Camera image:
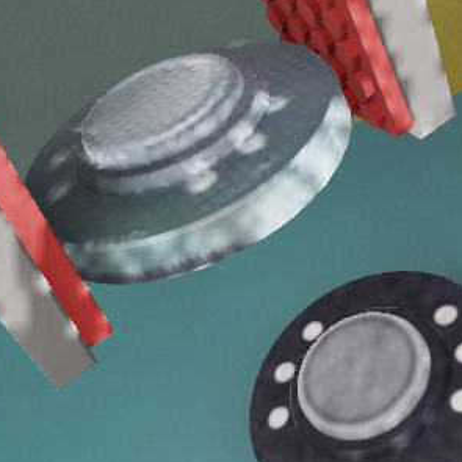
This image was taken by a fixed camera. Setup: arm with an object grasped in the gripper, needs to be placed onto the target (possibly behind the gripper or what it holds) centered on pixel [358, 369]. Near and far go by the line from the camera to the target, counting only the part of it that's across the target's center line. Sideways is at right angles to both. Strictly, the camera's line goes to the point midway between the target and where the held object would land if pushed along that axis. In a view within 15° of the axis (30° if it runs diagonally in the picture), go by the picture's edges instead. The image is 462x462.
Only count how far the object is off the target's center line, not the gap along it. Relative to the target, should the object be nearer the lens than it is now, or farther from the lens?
Nearer
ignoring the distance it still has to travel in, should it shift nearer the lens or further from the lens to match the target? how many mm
nearer the lens, 4.1 mm
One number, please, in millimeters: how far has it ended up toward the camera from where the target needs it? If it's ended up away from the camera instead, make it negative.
-4.1 mm
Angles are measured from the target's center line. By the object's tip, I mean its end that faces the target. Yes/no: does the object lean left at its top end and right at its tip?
no
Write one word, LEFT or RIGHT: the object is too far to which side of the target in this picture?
LEFT
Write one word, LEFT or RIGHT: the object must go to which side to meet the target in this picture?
RIGHT
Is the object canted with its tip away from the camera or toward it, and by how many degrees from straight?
Tip toward the camera, 11°
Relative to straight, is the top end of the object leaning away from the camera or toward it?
It leans 11 degrees away from the camera.
